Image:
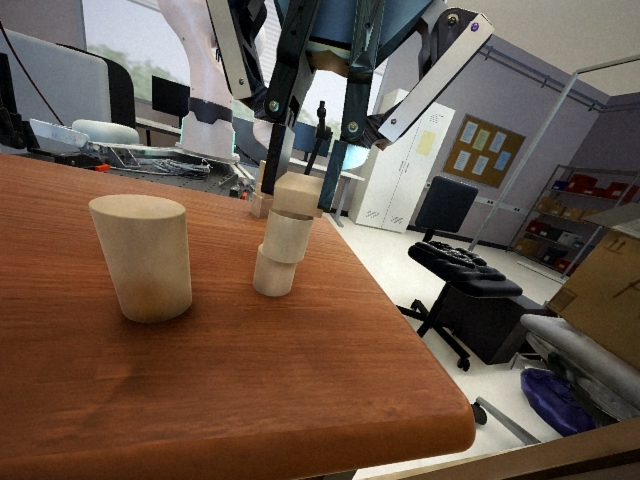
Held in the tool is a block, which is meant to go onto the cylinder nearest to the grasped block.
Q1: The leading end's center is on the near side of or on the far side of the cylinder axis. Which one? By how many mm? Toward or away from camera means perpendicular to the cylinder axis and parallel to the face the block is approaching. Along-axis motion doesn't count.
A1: Hard to tell from this view: probably between 1 mm to the near side and 10 mm to the far side. I'd look again from closer, or from another side.

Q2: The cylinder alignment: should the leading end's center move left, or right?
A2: left

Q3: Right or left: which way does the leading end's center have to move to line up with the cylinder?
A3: left

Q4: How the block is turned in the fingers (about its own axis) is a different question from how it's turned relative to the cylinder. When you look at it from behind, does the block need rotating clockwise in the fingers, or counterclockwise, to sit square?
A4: clockwise

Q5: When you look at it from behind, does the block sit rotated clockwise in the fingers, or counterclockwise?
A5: counterclockwise

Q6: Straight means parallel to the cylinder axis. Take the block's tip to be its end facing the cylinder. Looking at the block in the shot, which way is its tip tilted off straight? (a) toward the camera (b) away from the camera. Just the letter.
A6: b

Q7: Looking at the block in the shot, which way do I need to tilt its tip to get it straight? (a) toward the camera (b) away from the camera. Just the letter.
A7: a

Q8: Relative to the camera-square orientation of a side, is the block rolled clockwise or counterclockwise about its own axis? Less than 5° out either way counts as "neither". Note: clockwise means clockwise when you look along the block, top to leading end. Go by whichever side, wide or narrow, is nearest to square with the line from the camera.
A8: neither

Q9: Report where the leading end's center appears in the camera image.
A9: (298, 203)

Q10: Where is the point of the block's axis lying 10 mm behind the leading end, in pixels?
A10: (301, 188)

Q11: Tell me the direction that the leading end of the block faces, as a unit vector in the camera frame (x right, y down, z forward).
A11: [-0.21, 0.80, 0.56]

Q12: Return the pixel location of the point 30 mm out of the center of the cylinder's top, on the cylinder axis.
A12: (302, 164)

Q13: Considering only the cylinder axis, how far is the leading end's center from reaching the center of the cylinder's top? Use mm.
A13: 6 mm

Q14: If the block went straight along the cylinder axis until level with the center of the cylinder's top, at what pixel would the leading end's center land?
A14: (296, 212)
